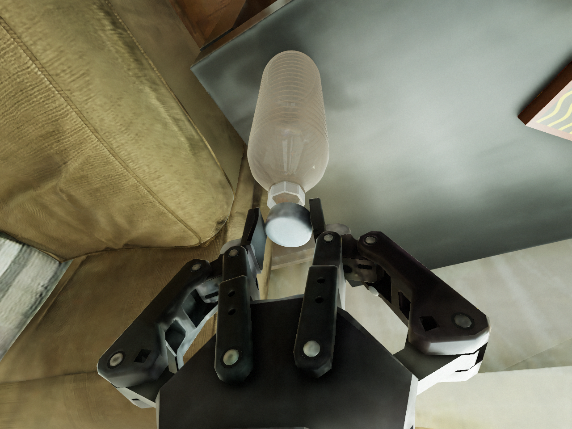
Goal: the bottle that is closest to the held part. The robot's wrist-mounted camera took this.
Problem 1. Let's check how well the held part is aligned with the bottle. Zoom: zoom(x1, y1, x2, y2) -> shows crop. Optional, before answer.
zoom(230, 140, 330, 240)
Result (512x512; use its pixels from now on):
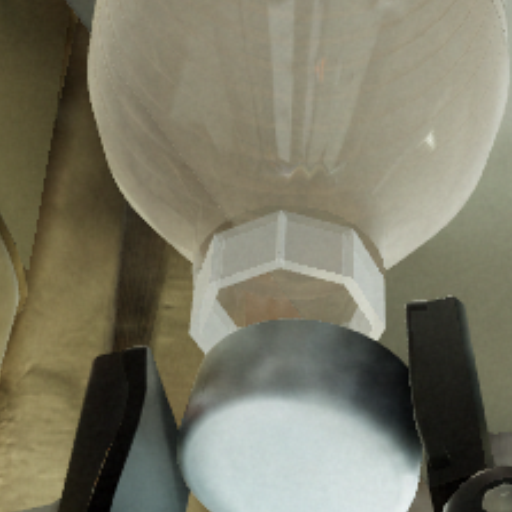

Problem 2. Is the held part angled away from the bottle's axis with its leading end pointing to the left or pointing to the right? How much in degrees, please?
Right, 9.5°

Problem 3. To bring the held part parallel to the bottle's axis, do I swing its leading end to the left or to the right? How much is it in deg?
Left, 9.5°

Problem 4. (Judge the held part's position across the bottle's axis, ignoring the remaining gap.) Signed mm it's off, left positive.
-3.3 mm

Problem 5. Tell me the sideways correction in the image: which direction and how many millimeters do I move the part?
Left, 3.3 mm

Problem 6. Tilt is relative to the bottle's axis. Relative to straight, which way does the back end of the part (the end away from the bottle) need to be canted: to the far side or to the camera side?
Far side

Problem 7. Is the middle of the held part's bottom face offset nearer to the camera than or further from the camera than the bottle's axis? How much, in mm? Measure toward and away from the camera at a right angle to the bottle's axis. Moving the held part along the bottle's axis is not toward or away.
Further, 7.7 mm

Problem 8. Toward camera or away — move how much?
7.7 mm toward the camera.
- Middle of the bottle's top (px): (286, 331)
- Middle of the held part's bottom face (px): (311, 402)
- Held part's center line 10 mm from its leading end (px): (297, 460)
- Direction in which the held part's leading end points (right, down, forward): [0.19, -0.70, 0.69]
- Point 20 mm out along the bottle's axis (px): (283, 452)
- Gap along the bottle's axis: 5.1 mm
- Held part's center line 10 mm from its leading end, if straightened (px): (310, 462)
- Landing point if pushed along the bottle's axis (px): (311, 373)
